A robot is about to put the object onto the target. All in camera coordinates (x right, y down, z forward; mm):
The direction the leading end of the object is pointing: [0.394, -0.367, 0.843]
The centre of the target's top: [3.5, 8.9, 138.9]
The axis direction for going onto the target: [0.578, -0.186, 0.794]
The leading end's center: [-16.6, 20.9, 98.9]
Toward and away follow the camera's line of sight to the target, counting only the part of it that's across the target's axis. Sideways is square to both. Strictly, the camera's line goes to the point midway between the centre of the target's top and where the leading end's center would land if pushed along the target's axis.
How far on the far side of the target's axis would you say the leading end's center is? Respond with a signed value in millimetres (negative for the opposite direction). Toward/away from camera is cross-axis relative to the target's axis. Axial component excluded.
-5

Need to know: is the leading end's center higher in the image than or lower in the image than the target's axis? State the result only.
lower

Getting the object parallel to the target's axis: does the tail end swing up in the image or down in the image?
up

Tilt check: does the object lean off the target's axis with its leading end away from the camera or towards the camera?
away
